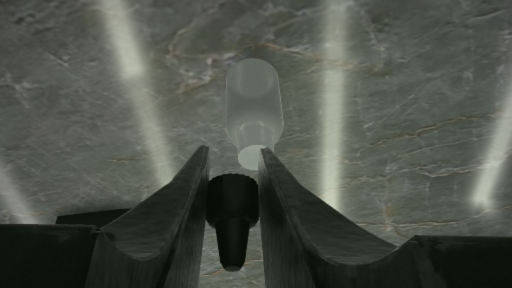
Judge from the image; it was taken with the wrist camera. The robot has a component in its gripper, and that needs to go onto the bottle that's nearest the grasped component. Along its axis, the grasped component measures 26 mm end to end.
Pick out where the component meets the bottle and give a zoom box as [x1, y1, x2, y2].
[110, 48, 350, 288]
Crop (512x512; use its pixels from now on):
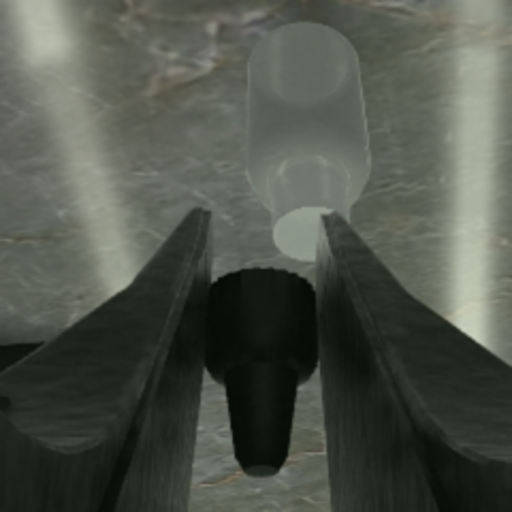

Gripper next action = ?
Swing the component's rear end 13° toward the viewer, pivoting on its leading end. Move the component 7.5 mm to the right and 1.4 mm away from the viewer. Then guide it straight on.
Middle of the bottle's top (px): (311, 234)
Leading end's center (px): (261, 294)
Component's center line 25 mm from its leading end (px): (261, 467)
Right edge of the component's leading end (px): (315, 293)
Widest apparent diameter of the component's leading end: 109 px
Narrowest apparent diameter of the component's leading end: 53 px
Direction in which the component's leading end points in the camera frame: [-0.03, -0.83, 0.56]
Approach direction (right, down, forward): [-0.03, -0.69, 0.73]
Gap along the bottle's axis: 13.0 mm
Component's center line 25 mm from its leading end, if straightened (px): (261, 447)
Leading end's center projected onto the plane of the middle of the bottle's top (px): (261, 228)
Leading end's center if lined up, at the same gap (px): (314, 299)
